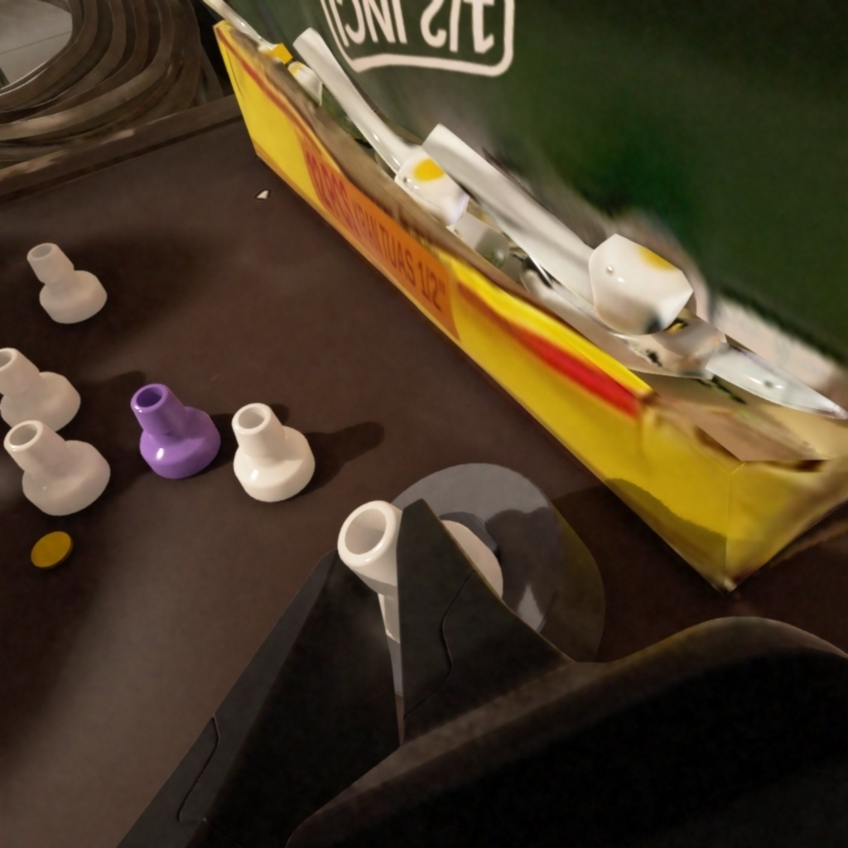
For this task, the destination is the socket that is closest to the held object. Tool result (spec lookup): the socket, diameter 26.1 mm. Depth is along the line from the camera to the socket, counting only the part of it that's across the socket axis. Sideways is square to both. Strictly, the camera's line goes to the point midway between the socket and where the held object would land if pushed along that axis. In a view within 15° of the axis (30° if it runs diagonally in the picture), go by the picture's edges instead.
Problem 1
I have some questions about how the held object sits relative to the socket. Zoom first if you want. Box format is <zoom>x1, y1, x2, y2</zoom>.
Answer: <zoom>270, 450, 630, 810</zoom>
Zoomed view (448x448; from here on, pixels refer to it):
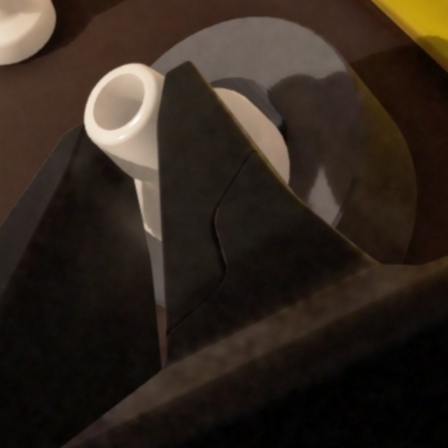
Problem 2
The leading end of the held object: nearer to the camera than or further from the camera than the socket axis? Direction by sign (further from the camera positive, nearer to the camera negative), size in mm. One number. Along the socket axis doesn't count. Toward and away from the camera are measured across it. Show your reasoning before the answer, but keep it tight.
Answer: Leading end at (220, 181), socket at (216, 146)
Gap along the axis ≈ 3.0 mm
Pushed straight in, it lands at (229, 188)
Its miss has a component of 35.4 px nearer to the camera
Scale that way ≈ 4.84 px/mm
Offset = 35.4 / 4.84 = 7.3 mm
So: -7.3
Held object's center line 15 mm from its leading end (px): (170, 142)
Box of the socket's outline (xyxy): [152, 77, 286, 223]
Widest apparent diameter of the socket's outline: 157 px
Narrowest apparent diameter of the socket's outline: 121 px
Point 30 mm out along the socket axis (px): (112, 59)
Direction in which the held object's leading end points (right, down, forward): [0.51, 0.56, 0.65]
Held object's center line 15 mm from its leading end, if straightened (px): (169, 141)
